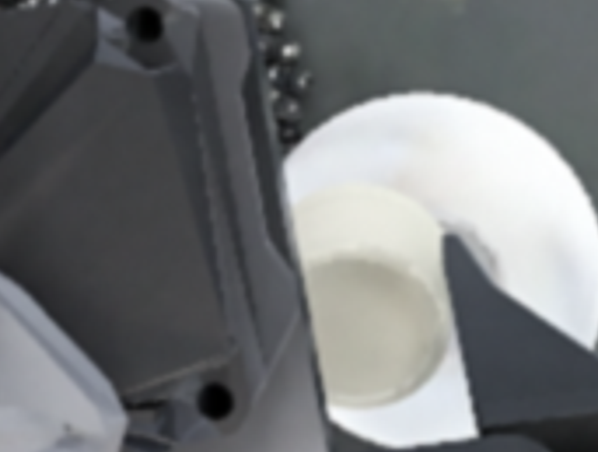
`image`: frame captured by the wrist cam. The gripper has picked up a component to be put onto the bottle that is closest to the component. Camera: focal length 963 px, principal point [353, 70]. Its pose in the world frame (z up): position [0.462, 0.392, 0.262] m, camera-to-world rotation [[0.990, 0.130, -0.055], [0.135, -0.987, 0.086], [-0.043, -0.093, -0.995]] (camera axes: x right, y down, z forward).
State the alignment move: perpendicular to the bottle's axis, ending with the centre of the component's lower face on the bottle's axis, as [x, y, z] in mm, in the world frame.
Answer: [17.6, -3.0, 0.0]
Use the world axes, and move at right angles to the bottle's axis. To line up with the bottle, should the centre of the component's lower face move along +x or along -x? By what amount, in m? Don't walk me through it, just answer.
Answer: +x, 0.0176 m
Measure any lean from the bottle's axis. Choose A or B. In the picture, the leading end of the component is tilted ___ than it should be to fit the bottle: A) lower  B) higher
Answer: B
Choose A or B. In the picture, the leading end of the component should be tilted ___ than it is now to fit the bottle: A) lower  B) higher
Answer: A
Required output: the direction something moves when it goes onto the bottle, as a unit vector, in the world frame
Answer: [0.00, 0.00, -1.00]
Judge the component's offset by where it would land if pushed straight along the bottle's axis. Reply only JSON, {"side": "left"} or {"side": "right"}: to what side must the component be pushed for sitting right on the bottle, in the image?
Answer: {"side": "right"}
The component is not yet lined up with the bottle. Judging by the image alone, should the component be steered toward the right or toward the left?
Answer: Toward the right
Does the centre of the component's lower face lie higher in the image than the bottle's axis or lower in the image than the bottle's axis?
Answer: higher
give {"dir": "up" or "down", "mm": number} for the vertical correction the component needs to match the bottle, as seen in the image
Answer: {"dir": "down", "mm": 5.4}
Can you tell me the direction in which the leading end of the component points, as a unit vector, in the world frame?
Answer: [-0.04, 0.38, -0.92]
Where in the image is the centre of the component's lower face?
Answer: [359, 267]
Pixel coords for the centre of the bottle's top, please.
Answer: [436, 286]
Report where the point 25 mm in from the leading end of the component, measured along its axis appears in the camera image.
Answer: [353, 331]
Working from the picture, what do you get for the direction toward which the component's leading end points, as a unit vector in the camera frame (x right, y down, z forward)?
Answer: [0.05, -0.29, 0.95]
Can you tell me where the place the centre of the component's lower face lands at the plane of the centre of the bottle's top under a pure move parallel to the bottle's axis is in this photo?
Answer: [360, 262]
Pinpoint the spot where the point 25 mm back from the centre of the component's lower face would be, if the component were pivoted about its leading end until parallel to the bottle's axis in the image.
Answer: [354, 281]
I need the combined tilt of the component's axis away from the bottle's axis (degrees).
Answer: 22°
